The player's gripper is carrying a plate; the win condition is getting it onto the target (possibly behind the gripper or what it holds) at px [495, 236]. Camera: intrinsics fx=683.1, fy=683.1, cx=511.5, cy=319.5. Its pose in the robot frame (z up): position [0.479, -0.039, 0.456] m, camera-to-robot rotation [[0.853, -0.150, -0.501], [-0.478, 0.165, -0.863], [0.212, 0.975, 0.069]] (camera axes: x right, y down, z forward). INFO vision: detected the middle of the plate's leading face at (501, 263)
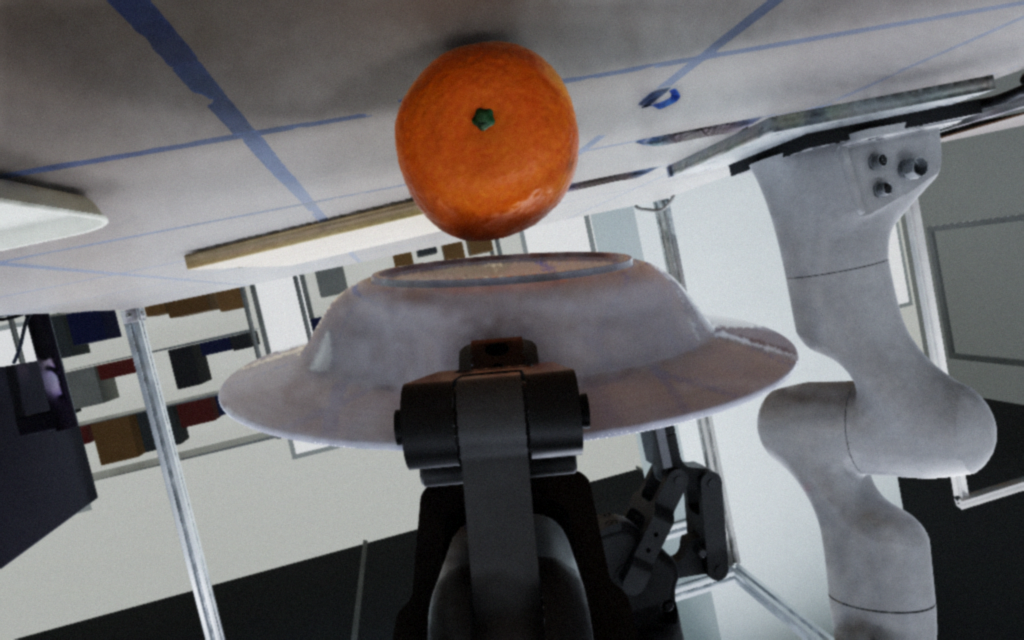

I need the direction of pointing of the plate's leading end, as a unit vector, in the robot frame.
[0.17, 0.01, -0.98]

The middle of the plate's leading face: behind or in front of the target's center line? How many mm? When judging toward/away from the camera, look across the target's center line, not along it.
Unclear from this view: somewhere between 26.0 mm in front and 5.0 mm behind. A closer look or another angle would help.

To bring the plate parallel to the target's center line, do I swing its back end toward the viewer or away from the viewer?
Toward

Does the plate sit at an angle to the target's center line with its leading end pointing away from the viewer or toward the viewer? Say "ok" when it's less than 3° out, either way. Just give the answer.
Toward

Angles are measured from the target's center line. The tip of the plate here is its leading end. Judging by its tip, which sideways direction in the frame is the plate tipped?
Right

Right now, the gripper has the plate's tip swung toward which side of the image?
Right

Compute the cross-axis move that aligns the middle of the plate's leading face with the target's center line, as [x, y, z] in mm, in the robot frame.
[-2.7, -4.1, 0.0]

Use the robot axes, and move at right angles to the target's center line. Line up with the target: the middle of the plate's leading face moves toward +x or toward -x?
-x

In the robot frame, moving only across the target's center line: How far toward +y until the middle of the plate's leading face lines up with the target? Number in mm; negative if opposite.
-4.1
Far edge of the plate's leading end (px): (501, 254)
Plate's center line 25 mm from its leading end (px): (506, 325)
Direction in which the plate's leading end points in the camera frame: [-0.07, -0.98, -0.17]
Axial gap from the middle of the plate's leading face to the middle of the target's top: 11.6 mm
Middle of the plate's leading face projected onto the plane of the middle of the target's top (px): (495, 235)
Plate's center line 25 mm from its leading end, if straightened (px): (515, 324)
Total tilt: 10°
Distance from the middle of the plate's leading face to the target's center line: 4.9 mm
